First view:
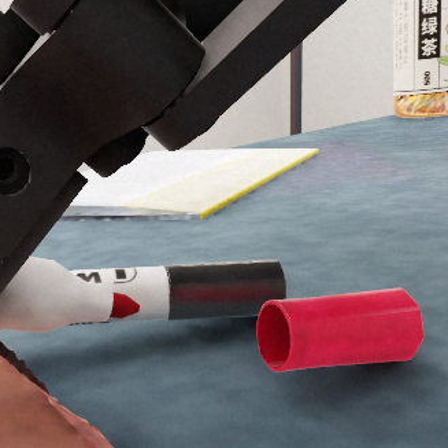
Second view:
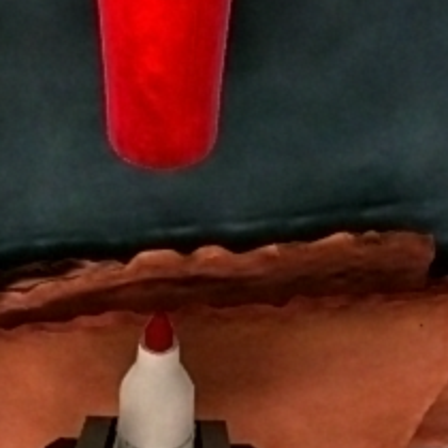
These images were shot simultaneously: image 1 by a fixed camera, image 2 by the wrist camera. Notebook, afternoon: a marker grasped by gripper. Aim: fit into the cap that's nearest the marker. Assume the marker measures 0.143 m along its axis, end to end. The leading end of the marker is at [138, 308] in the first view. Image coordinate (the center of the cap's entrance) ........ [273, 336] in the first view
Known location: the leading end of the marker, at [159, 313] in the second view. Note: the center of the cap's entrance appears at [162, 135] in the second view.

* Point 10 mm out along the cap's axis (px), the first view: [228, 340]
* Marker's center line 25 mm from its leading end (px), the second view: [156, 421]
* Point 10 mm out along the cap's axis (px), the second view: [161, 188]
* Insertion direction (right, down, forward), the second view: [0.01, -0.61, -0.79]
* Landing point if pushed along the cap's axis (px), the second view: [162, 173]
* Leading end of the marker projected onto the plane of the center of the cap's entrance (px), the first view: [277, 298]

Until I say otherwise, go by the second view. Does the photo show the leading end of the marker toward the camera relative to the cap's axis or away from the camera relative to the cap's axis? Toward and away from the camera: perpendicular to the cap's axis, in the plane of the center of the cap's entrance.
Toward

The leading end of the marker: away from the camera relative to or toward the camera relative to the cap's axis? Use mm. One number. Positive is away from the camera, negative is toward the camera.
-8.1

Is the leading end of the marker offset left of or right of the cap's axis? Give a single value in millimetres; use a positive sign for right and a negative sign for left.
0.1

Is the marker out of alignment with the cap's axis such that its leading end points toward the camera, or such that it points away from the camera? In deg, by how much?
Away, 11 degrees

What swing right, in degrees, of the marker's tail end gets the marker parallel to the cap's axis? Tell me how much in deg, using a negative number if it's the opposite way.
1
